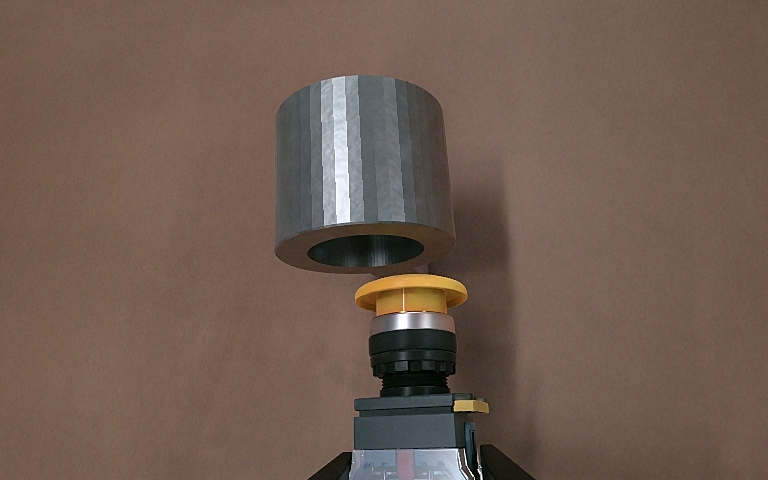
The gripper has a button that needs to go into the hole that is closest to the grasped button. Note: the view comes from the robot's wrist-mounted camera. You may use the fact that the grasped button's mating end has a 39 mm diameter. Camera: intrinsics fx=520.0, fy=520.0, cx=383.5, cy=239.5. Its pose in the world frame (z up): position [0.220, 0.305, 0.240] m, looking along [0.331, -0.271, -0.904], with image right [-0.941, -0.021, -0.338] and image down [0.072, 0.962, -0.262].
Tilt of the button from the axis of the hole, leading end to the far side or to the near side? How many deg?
far side, 4°
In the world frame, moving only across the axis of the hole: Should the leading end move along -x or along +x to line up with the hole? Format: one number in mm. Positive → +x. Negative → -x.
14.4
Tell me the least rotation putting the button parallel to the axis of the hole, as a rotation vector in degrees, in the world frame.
[-4, 0, 0]
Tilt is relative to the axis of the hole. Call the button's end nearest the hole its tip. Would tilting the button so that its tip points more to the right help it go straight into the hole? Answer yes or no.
no
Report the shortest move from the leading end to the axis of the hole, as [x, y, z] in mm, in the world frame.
[14.4, 1.2, 4.5]
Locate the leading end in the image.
[410, 284]
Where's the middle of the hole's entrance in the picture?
[366, 252]
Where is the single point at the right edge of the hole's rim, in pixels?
[424, 249]
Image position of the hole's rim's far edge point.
[368, 267]
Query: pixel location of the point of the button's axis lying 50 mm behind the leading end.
[417, 435]
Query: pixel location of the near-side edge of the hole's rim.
[362, 234]
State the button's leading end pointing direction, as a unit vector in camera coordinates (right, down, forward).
[-0.03, -0.93, 0.36]
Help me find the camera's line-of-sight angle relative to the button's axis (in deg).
74°
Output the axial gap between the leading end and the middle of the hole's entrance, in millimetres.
12.7 mm
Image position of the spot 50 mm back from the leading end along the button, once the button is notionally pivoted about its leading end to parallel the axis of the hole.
[421, 435]
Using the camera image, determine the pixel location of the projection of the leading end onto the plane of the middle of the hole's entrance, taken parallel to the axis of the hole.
[407, 249]
